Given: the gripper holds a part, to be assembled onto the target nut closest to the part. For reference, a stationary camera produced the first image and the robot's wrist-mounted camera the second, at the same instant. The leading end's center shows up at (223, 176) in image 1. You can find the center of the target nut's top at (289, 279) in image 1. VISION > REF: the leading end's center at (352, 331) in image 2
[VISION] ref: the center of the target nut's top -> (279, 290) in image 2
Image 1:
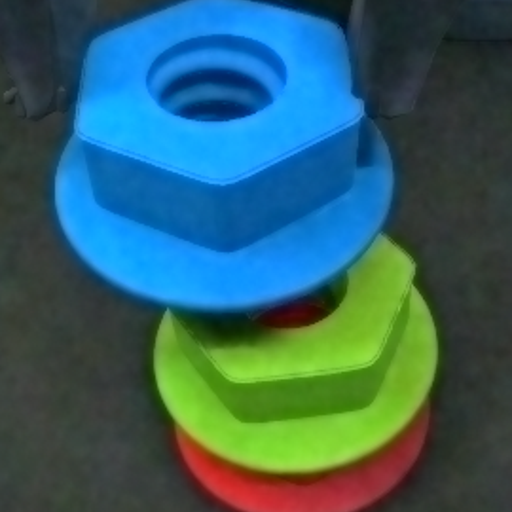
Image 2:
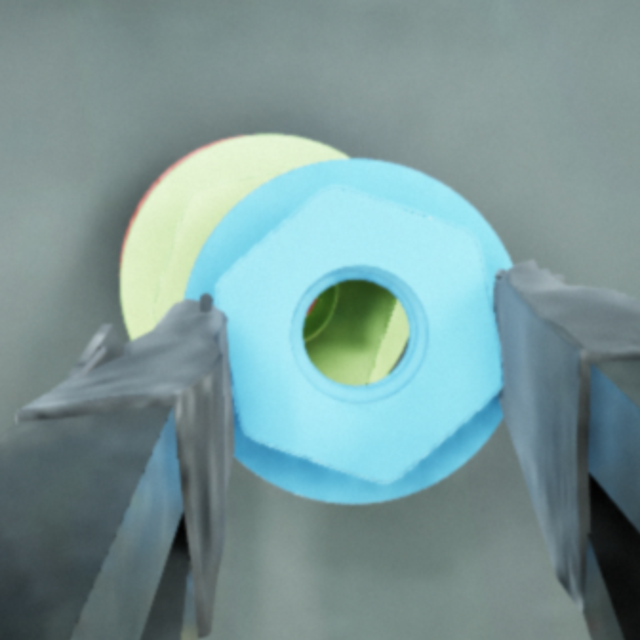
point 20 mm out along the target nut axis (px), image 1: (275, 135)
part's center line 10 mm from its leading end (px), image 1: (218, 100)
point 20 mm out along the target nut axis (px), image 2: (296, 299)
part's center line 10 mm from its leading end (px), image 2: (357, 333)
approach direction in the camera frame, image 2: [-0.06, -0.07, 1.00]
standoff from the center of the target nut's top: 11.6 mm
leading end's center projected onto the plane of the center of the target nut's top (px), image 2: (338, 323)
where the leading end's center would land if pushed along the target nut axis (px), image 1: (235, 252)

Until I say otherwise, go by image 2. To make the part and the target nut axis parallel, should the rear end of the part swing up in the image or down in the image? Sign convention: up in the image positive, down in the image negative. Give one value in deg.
-3

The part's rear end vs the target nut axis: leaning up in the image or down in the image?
up

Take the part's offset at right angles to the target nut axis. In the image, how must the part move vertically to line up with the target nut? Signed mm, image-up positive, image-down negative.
+3.6 mm

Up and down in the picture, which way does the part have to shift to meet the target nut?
Up

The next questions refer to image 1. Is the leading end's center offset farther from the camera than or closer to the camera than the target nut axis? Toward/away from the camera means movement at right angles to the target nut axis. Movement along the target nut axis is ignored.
farther

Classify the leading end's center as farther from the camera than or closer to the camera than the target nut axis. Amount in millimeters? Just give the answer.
farther, 4.9 mm
